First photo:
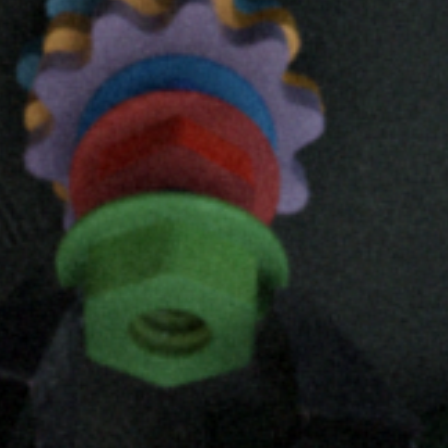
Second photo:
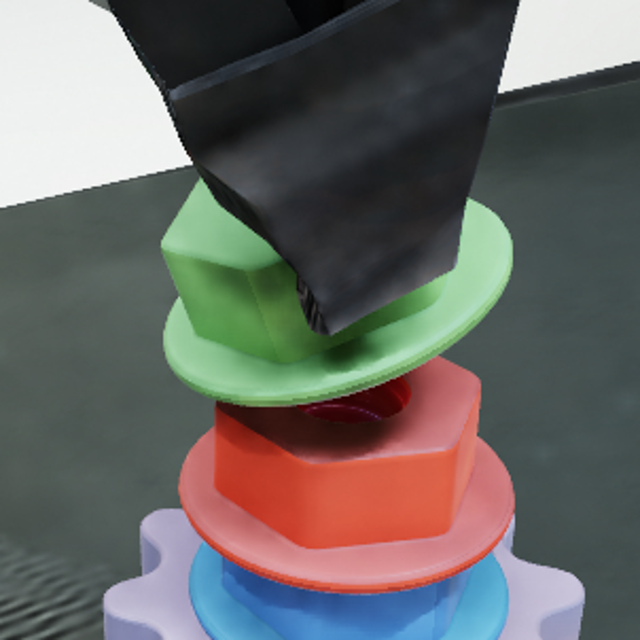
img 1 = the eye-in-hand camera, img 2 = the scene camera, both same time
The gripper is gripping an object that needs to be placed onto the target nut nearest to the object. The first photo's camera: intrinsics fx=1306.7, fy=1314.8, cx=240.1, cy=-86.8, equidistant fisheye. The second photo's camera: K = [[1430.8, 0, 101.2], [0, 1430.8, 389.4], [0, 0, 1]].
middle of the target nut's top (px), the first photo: [174, 223]
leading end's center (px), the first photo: [172, 265]
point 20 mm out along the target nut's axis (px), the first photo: [175, 291]
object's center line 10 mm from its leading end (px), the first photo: [169, 318]
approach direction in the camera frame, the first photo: [-0.05, -0.27, 0.96]
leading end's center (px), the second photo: [335, 302]
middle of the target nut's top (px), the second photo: [349, 388]
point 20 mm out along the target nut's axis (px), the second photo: [360, 205]
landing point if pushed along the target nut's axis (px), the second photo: [330, 388]
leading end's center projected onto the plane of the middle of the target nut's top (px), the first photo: [172, 233]

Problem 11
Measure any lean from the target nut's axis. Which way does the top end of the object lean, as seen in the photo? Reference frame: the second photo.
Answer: Left

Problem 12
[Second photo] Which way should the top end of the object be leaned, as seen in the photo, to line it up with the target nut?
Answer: Right

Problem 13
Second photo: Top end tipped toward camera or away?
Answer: toward

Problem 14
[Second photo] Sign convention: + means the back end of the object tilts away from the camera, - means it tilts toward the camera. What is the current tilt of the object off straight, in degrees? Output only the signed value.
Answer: -4
